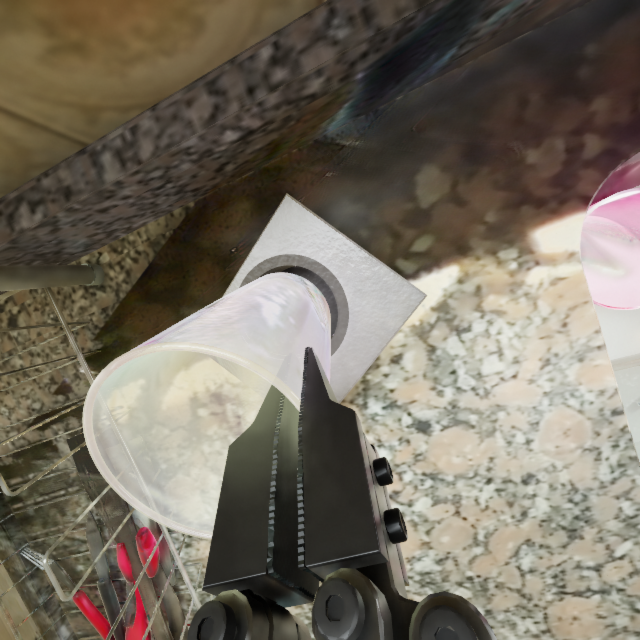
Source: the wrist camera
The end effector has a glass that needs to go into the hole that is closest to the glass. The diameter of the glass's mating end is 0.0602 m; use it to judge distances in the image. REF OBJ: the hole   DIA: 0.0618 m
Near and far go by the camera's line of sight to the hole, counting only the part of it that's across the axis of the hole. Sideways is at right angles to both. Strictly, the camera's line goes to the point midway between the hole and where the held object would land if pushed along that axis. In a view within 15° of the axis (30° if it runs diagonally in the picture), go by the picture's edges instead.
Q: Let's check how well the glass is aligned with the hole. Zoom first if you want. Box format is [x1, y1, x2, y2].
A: [60, 190, 350, 480]
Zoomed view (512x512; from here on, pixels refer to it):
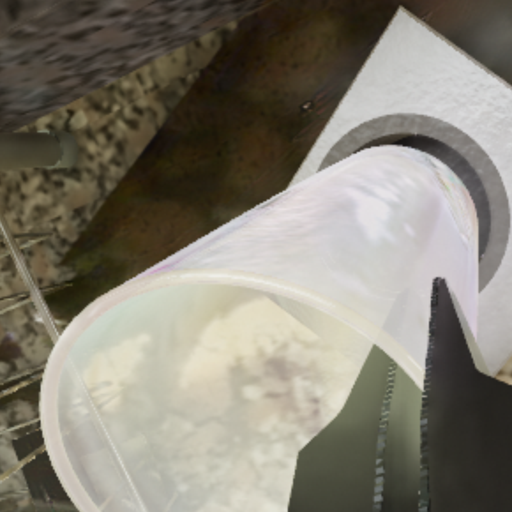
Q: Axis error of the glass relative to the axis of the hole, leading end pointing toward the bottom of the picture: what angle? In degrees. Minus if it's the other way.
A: -11.7
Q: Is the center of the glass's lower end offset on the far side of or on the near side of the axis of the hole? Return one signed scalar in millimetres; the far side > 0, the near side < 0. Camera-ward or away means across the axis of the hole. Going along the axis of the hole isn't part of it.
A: 0
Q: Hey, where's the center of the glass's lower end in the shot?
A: (397, 223)
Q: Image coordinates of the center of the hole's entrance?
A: (406, 219)
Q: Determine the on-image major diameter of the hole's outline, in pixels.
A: 170 px
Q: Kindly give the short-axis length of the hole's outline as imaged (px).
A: 162 px
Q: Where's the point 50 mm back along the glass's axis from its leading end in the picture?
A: (357, 291)
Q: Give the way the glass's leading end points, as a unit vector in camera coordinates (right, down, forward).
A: [0.11, -0.36, 0.93]
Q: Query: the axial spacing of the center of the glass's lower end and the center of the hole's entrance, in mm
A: 12 mm
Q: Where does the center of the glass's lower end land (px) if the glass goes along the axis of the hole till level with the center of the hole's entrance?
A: (407, 218)
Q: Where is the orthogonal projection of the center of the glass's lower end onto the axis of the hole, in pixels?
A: (396, 224)
